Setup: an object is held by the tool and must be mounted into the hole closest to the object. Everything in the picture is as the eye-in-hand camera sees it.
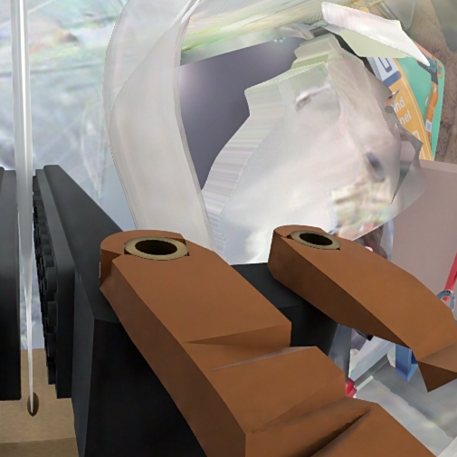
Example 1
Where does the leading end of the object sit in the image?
(31, 410)
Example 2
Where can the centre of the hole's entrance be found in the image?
(33, 404)
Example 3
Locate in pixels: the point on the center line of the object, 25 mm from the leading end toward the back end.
(29, 328)
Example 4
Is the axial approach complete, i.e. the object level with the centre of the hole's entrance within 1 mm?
yes
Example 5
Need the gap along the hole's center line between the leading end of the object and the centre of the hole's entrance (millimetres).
0.5
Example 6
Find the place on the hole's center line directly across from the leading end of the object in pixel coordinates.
(33, 403)
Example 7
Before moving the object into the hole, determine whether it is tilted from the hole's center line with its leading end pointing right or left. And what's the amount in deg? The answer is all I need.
2° left
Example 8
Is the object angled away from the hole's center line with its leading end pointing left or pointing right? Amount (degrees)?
2° left
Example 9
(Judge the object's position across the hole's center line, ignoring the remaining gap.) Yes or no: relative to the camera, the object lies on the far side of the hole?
No
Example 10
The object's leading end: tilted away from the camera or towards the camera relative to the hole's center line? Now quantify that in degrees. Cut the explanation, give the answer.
18° towards
